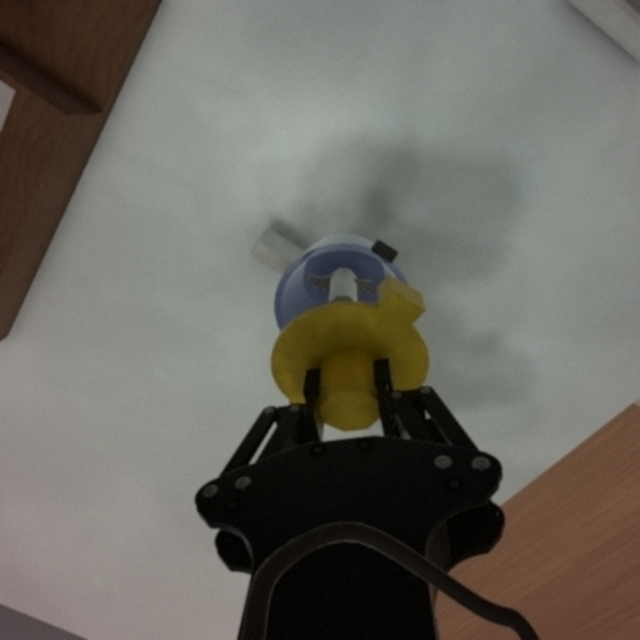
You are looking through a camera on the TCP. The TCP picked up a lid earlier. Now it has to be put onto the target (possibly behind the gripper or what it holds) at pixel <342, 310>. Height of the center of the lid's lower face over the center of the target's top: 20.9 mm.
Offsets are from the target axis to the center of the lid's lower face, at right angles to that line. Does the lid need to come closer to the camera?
Yes.

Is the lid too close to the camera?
No.

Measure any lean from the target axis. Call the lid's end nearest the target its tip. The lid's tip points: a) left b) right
a

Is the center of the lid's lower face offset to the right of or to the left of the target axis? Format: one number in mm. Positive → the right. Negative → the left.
3

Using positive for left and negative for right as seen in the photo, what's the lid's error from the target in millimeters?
-3 mm

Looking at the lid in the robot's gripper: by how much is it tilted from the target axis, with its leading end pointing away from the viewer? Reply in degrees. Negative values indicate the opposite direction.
-12

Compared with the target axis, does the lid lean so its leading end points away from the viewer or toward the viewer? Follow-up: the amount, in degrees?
toward, 12°

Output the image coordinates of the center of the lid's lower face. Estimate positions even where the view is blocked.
(348, 350)

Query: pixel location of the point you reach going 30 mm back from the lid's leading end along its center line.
(350, 400)

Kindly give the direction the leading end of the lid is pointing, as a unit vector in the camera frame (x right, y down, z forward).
[0.03, -0.62, 0.78]

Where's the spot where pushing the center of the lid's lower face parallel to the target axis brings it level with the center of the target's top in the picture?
(348, 329)

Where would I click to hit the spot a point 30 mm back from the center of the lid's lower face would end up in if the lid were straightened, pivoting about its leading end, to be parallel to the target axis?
(348, 388)
